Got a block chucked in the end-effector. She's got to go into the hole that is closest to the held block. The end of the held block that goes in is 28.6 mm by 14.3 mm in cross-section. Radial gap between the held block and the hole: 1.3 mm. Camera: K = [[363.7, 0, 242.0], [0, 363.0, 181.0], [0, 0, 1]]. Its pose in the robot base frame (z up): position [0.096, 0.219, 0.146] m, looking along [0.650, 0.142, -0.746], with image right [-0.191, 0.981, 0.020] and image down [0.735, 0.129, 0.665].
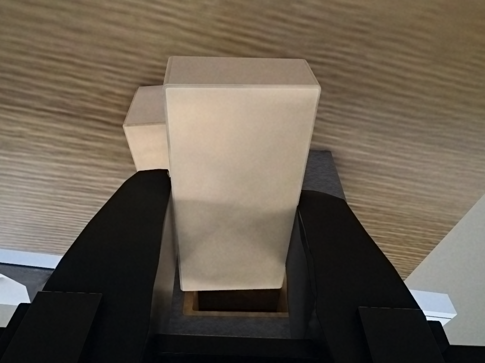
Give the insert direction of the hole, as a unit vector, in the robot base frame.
[0.99, 0.14, 0.00]

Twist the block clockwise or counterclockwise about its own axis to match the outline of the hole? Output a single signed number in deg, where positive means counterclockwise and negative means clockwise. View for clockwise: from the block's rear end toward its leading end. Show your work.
Across its leading end, its midline runs from x=181, y=272 to x=278, y=269
Matched to the hole, that would run from x=181, y=269 to x=278, y=272
So it's rolled about 5° counterclockwise
Answer: -5

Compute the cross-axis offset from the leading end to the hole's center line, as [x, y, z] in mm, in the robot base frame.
[-0.6, 4.0, -4.5]

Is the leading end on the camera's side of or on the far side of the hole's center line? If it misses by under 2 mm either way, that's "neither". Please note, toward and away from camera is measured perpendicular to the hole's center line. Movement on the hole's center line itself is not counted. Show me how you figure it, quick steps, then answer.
Leading end at x=230, y=271, hole at x=241, y=288
Gap along the axis ≈ 16.3 mm
Pushed straight in, it lands at x=229, y=300
Its miss has a component of 13.1 px towards the camera
Scale that way ≈ 2.74 px/mm
Offset = 13.1 / 2.74 = 4.8 mm
Answer: Camera's side

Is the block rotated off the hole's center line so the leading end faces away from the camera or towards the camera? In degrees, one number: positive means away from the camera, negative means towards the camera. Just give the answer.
-3

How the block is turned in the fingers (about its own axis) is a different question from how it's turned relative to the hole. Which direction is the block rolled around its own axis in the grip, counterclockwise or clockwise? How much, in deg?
Counterclockwise, 6°

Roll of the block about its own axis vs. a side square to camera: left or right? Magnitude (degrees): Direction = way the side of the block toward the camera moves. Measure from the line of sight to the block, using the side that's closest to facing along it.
Right, 6°

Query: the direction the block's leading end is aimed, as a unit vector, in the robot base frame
[0.99, 0.13, 0.06]

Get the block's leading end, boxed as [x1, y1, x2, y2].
[180, 250, 282, 294]

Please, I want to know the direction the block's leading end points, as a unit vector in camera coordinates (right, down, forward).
[-0.06, 0.78, 0.62]

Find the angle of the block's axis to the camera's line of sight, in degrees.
38°

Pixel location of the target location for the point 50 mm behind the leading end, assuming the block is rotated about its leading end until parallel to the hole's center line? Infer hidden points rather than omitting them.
x=237, y=126

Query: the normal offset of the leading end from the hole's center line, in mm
6.1 mm
